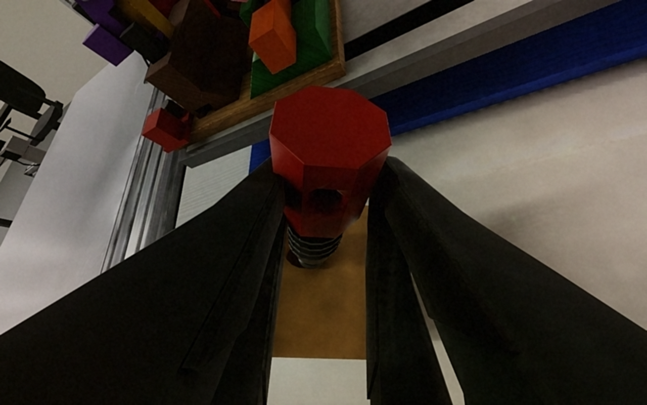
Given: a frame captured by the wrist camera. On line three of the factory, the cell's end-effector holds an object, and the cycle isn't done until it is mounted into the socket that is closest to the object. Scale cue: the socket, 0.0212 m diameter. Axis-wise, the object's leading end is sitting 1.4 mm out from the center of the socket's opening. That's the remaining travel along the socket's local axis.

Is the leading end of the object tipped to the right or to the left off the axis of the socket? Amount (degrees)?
Left, 0.8°
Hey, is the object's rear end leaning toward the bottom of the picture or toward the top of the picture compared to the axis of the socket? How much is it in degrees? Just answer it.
Up, 8.4°
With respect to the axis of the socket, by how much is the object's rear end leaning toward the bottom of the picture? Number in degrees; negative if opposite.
-8.4
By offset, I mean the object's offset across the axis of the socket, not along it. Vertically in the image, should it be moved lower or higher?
Higher
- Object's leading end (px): (311, 257)
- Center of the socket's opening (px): (304, 245)
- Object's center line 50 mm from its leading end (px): (320, 196)
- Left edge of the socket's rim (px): (282, 245)
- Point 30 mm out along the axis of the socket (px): (306, 224)
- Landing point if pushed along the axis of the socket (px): (310, 257)
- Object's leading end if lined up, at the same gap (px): (304, 244)
